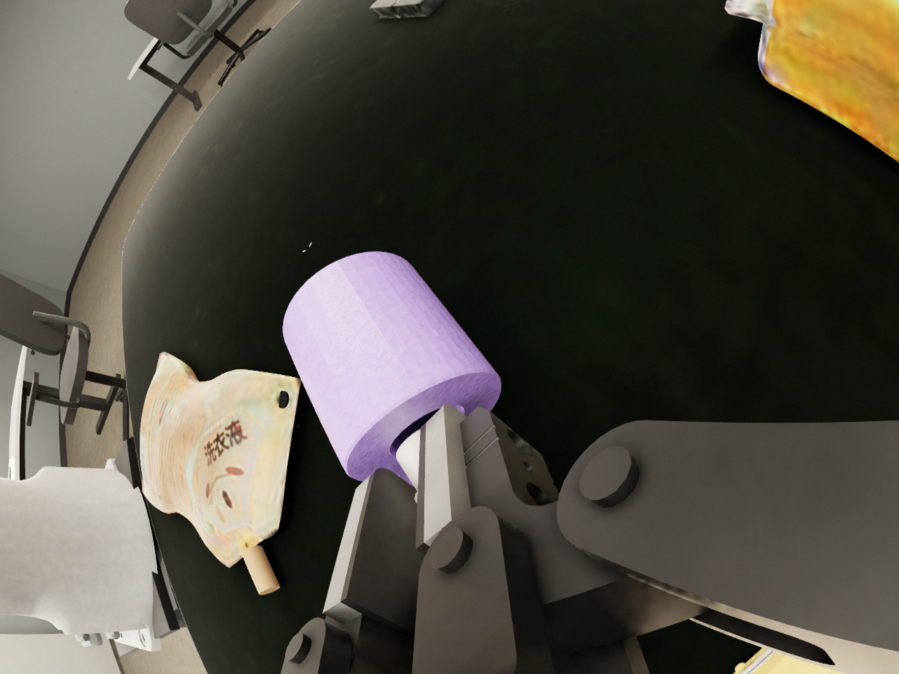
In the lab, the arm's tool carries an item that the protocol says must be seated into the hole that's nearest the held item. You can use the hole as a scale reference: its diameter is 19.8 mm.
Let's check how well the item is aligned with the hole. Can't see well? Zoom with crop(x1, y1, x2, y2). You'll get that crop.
crop(360, 340, 530, 510)
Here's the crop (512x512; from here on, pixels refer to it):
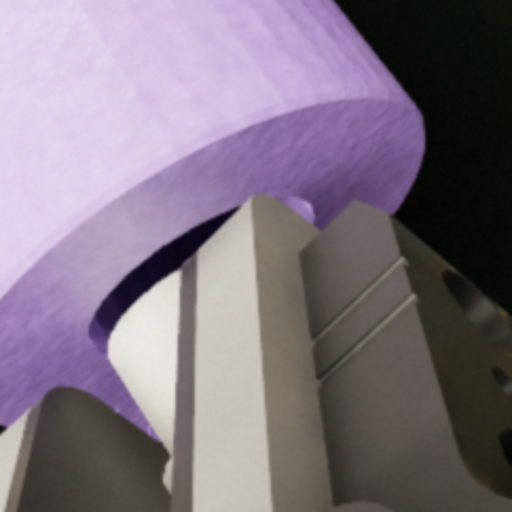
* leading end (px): [189, 299]
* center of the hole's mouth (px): [203, 280]
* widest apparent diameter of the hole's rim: 259 px
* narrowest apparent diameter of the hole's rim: 91 px
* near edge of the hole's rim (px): [177, 236]
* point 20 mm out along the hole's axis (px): [347, 497]
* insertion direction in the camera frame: [-0.53, -0.69, 0.49]
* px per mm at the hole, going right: 13.1
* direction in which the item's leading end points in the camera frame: [-0.55, -0.68, 0.48]

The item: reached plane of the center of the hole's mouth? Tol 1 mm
yes
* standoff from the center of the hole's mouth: 0.7 mm
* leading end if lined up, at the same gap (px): [208, 287]

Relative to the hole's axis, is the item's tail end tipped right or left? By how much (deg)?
2° right

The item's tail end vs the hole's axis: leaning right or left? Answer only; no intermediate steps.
right
